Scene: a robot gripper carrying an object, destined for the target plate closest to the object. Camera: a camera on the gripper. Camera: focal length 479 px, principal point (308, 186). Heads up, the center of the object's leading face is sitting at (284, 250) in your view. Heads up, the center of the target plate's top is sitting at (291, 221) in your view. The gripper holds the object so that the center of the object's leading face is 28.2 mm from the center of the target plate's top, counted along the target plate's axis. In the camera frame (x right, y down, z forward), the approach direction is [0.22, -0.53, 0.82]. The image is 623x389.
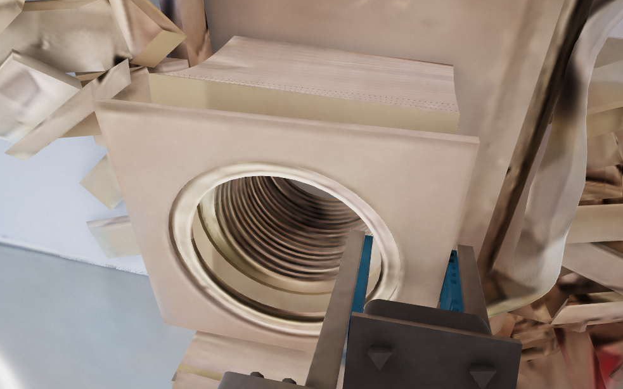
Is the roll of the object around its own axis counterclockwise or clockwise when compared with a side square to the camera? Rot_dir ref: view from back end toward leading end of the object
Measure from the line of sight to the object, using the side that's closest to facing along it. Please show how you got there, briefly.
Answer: Across its leading end, its midline runs from (141, 228) to (443, 274)
Square to the camera, that would run from (137, 199) to (431, 301)
So it's rolled about 16° counterclockwise
So: Counterclockwise
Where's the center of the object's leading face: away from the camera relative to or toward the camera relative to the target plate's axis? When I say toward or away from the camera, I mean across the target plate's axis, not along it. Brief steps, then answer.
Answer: Leading end at (284, 250), target plate at (291, 221)
Gap along the axis ≈ 28.2 mm
Pushed straight on, it lands at (300, 210)
Its miss has a component of 13.4 px toward the camera
Scale that way ≈ 1.73 px/mm
Offset = 13.4 / 1.73 = 7.7 mm
So: Toward
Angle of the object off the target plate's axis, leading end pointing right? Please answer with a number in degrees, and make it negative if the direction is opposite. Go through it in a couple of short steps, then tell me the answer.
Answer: Leading end at (284, 250)
10 mm back along its center line: (277, 269)
If it were straight, that would be at (277, 267)
The difference has a component of 1.1 px right
At about 2.61 px/mm, that's 1.1 / 2.61 = 0.4 mm
Its back end leans asin(0.4 / 10) = 2° that way, so its leading end points left
So: -2
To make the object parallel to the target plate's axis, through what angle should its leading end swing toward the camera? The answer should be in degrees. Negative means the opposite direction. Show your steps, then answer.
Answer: If it were straight, the object would be seen about 43° from end-on
It's seen about 49° from end-on
Its back end leans 49 - 43 = 6° away from the camera, so its leading end points toward the camera
So: -6
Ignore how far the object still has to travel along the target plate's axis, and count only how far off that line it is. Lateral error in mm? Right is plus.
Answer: 2.1 mm
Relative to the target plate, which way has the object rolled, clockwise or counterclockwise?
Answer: Counterclockwise
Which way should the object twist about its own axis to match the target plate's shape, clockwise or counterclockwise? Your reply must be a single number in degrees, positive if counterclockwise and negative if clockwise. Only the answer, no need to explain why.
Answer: -2
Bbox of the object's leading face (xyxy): [99, 96, 478, 364]
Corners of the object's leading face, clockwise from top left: (99, 96), (478, 135), (421, 364), (169, 318)
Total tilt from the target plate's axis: 6 degrees
